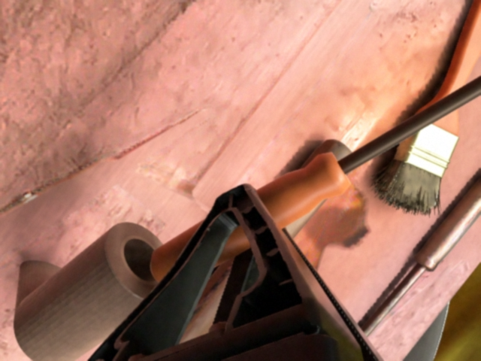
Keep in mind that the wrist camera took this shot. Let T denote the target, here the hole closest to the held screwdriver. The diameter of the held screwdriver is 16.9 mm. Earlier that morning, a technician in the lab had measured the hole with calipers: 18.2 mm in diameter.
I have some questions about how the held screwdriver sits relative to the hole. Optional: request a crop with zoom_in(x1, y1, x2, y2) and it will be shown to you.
zoom_in(80, 120, 320, 360)
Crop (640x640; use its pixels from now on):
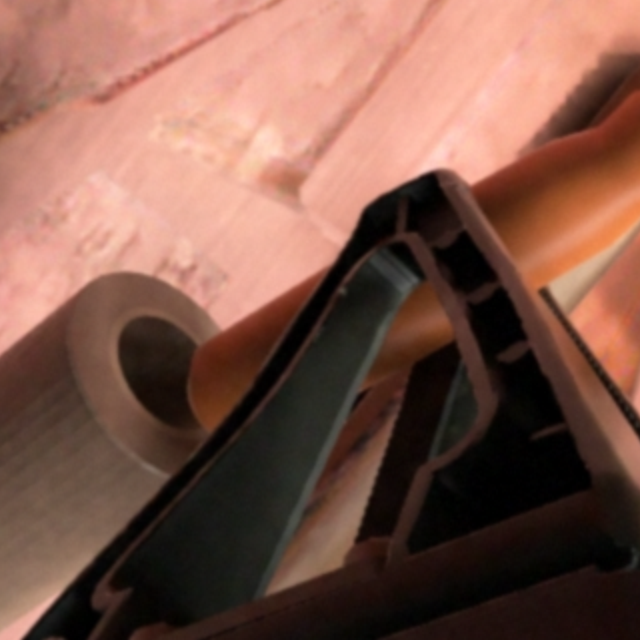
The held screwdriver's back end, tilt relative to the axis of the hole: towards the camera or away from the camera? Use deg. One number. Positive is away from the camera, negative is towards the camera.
4.2
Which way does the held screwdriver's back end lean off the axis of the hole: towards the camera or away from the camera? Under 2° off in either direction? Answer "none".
away
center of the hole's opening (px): [169, 371]
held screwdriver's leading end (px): [208, 406]
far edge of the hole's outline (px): [201, 350]
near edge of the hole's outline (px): [133, 395]
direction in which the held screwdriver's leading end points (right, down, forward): [-0.82, 0.50, 0.27]
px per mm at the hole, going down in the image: 7.1
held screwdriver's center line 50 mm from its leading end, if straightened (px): [483, 209]
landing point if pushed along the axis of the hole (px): [196, 415]
